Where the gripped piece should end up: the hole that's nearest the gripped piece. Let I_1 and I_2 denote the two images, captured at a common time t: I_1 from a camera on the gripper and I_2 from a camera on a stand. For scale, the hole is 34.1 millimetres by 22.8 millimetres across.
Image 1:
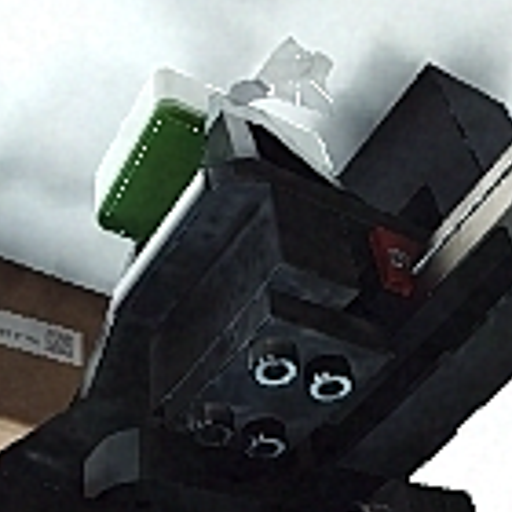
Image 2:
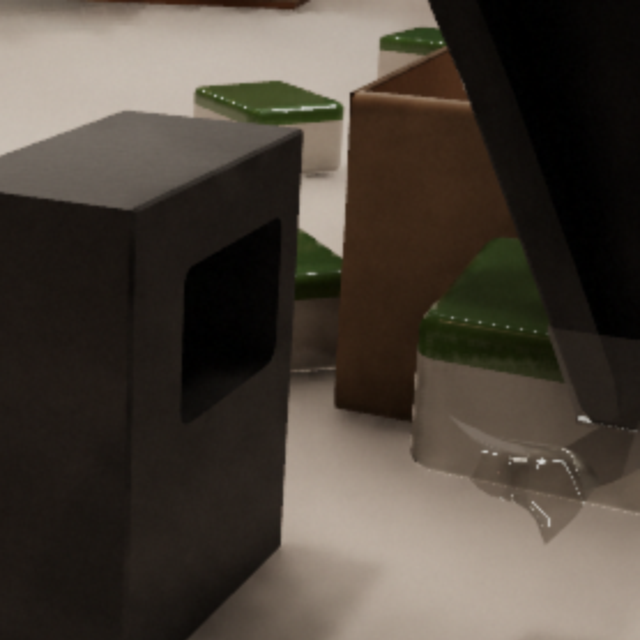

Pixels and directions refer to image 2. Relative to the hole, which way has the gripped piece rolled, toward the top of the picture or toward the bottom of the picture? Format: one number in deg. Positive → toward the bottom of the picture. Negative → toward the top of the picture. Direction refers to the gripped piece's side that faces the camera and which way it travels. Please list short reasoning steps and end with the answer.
Across its leading end, its midline runs from (440, 417) to (453, 272)
Matched to the hole, that would run from (438, 420) to (455, 269)
So it's rolled about 6° toward the bottom of the picture
=> 6
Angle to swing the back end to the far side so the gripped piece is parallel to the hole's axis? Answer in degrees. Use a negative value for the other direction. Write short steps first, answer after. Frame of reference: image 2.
Leading end at (446, 346)
10 mm back along its center line: (521, 359)
If it were straight, that would be at (521, 358)
The difference has a component of 0.3 px to the far side
At about 1.68 px/mm, that's 0.3 / 1.68 = 0.2 mm
Its back end leans asin(0.2 / 10) = 1° that way, so its leading end points to the near side
=> -1
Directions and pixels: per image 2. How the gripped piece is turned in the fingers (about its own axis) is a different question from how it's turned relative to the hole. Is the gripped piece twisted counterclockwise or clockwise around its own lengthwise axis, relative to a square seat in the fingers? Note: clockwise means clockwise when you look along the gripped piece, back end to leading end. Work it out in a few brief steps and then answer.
Across its leading end, its midline runs from (440, 417) to (453, 272)
Square in the fingers, that would run from (438, 420) to (455, 269)
So it's rolled about 7° counterclockwise
=> counterclockwise
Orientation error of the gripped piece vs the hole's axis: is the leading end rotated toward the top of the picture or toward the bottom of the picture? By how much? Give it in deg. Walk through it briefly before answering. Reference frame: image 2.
Leading end at (446, 346)
10 mm back along its center line: (521, 359)
If it were straight, that would be at (521, 358)
The difference has a component of 1.1 px toward the bottom of the picture
At about 7.69 px/mm, that's 1.1 / 7.69 = 0.1 mm
Its back end leans asin(0.1 / 10) = 1° that way, so its leading end points toward the top of the picture
=> up, 1°
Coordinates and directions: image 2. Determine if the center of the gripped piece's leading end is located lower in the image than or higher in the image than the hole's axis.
higher
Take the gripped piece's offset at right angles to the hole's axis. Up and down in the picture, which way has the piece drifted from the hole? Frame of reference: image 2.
Up
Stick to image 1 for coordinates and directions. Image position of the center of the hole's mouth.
(397, 256)
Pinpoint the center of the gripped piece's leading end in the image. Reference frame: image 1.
(296, 214)
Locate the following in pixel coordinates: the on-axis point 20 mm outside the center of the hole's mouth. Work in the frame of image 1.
(332, 230)
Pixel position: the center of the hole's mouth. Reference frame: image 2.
(233, 318)
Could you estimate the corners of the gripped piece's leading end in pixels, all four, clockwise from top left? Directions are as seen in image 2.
(487, 232), (474, 371), (403, 468), (414, 316)
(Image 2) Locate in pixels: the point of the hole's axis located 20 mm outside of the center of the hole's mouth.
(366, 340)
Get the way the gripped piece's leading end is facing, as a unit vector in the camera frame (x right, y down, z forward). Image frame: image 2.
[-0.88, -0.20, 0.44]
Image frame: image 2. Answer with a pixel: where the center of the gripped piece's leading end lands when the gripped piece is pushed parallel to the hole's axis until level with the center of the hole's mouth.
(229, 311)
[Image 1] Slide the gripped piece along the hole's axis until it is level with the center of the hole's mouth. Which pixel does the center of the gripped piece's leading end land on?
(401, 256)
